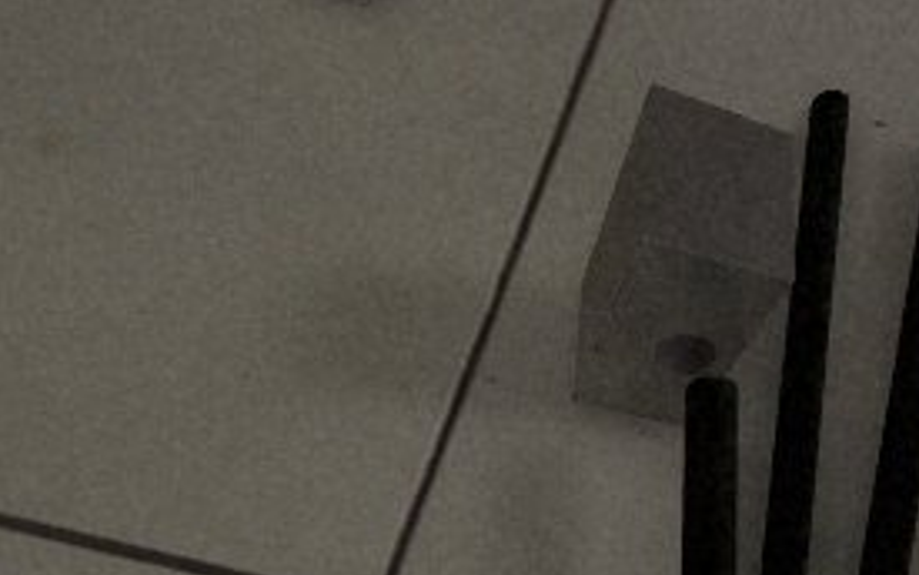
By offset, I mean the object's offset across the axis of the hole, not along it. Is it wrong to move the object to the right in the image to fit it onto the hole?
Yes
